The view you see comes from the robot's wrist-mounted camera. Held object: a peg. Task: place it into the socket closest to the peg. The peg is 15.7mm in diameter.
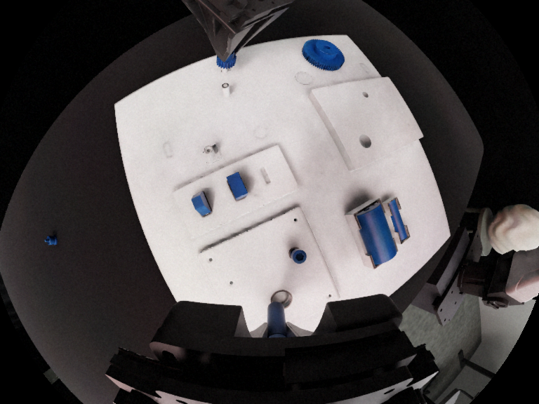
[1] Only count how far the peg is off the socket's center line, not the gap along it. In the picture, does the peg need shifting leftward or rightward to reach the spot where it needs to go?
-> It needs shifting rightward.
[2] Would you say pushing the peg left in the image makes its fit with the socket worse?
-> Yes
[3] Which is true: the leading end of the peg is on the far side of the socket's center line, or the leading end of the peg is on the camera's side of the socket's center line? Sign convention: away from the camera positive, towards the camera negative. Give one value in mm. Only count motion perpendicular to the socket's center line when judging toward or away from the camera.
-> 1.6
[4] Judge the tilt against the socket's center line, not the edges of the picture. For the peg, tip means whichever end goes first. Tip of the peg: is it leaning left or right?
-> Right.
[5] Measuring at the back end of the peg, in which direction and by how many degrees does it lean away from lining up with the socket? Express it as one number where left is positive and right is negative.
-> +8°
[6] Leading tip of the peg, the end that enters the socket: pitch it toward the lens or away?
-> Away
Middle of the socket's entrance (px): [281, 299]
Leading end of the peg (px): [275, 308]
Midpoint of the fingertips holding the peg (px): [275, 326]
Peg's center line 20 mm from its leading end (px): [276, 319]
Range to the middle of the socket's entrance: 20.2 cm
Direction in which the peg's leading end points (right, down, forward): [0.01, -0.01, 1.00]
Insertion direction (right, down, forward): [-0.11, 0.10, 0.99]
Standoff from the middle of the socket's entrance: 9.8 mm
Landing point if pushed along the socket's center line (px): [274, 304]
